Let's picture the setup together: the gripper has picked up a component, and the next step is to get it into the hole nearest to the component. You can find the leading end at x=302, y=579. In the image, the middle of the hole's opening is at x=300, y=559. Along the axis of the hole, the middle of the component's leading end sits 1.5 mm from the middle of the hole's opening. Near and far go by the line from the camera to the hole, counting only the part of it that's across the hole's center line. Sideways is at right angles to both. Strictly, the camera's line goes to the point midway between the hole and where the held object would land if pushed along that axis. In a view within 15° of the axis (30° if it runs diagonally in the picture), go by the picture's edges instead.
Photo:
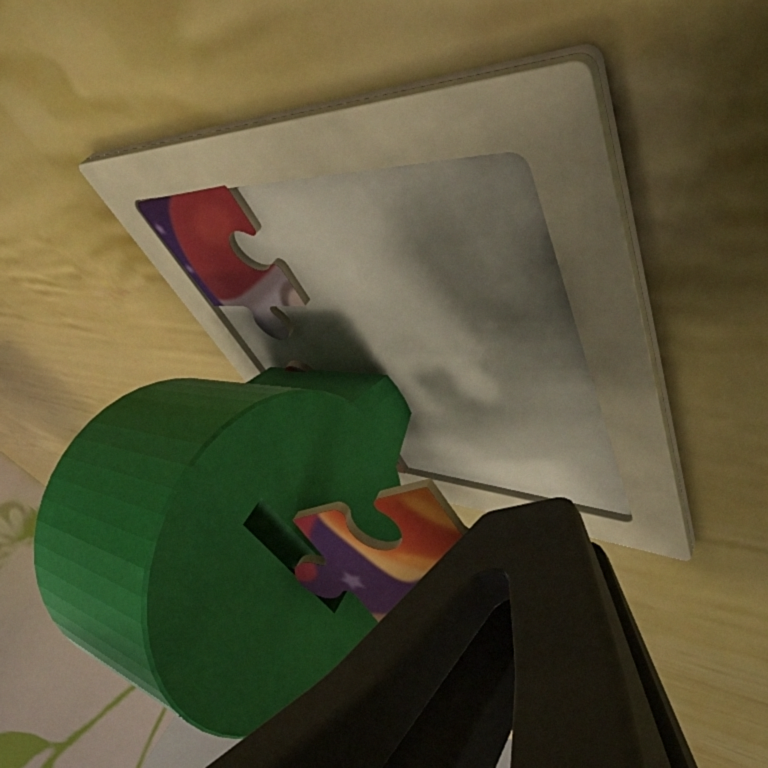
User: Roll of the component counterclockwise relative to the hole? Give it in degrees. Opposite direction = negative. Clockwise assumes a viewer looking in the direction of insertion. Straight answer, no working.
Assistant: -11
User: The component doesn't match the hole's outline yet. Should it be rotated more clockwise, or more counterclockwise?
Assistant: It should be rotated more counterclockwise.
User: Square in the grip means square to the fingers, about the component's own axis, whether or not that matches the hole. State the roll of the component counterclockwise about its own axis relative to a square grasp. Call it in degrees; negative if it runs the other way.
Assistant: -1
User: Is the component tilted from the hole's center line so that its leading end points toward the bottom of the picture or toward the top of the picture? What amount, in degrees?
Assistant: Down, 19 degrees
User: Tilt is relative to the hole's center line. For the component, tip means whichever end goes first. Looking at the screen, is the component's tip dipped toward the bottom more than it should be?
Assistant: Yes
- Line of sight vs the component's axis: 44 degrees
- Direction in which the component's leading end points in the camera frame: [-0.76, 0.29, 0.58]
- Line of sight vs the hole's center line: 46 degrees
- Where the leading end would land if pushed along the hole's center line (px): x=297, y=577
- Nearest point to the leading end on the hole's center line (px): x=305, y=561
